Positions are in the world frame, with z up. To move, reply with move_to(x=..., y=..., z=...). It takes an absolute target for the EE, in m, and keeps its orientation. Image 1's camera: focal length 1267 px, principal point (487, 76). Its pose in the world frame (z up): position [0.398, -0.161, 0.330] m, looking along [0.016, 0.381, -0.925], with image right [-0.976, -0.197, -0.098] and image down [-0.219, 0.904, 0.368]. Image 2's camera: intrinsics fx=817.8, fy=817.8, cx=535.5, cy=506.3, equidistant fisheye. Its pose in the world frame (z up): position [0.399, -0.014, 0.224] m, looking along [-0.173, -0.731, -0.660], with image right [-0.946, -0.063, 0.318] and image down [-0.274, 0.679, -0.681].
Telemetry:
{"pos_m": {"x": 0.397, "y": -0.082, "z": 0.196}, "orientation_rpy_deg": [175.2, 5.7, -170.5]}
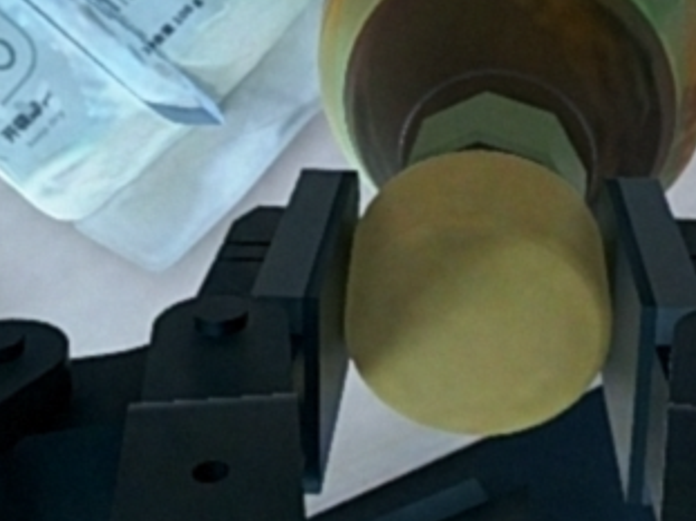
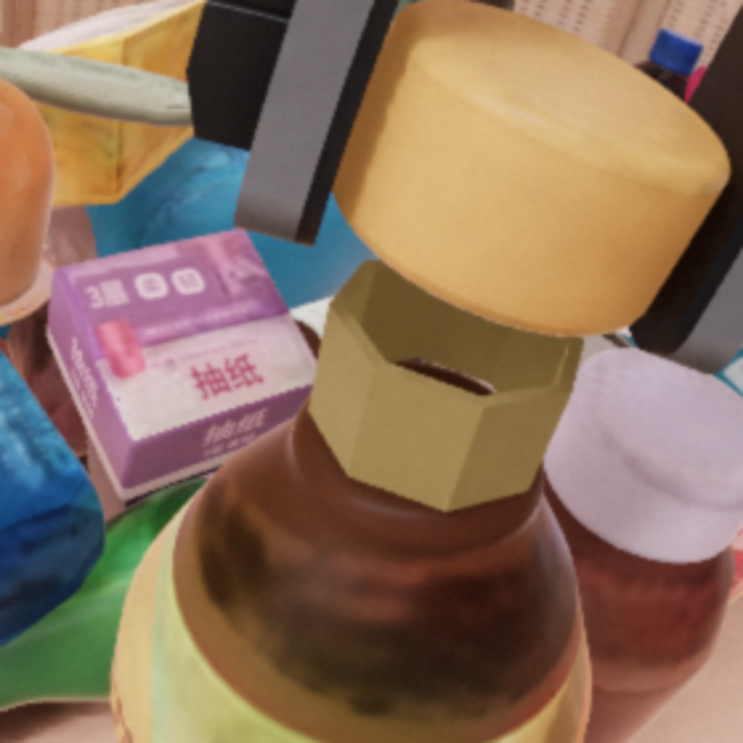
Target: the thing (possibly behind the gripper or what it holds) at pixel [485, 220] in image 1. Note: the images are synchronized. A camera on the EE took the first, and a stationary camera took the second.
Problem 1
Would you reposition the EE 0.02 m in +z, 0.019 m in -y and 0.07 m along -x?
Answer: move_to(x=0.327, y=-0.101, z=0.216)
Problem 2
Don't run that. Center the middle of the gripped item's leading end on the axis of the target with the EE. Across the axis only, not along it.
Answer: move_to(x=0.397, y=-0.082, z=0.196)
